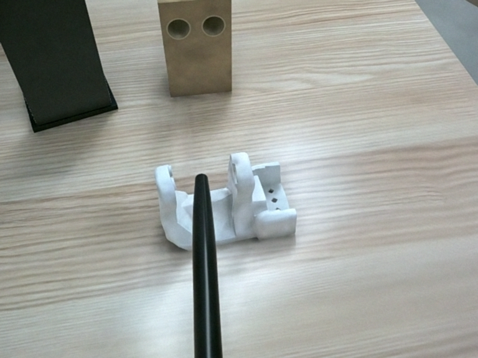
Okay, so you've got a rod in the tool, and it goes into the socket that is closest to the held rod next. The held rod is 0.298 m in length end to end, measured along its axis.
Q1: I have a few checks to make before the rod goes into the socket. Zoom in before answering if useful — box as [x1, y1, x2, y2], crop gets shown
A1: [40, 0, 320, 280]
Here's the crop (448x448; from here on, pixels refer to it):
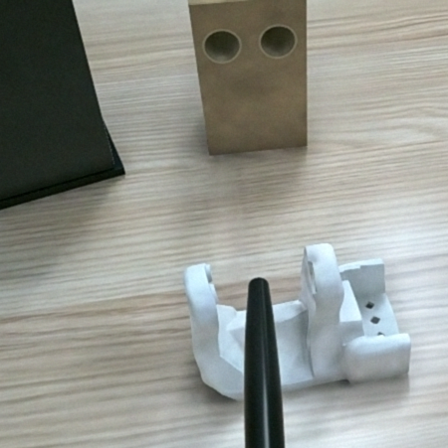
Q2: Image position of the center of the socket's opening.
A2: (222, 46)
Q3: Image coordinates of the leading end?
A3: (258, 281)
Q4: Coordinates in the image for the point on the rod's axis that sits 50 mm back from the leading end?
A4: (263, 400)
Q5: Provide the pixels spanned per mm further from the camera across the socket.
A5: 1.9
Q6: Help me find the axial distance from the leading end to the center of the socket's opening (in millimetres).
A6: 135.4 mm
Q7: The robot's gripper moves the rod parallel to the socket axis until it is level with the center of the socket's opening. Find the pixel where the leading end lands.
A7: (226, 46)
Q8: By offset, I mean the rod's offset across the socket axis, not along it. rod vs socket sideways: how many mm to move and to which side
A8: 2.0 mm, left
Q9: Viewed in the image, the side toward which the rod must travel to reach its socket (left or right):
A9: Left
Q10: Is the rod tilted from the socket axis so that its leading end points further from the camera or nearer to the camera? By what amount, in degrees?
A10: Further, 7 degrees
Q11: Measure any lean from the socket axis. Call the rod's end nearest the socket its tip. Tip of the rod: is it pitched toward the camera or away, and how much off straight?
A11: Away, 7°
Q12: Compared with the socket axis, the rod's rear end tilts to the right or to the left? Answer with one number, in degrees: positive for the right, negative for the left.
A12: -4
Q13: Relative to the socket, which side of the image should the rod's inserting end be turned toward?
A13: Left
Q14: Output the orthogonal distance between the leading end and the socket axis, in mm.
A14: 2.0 mm
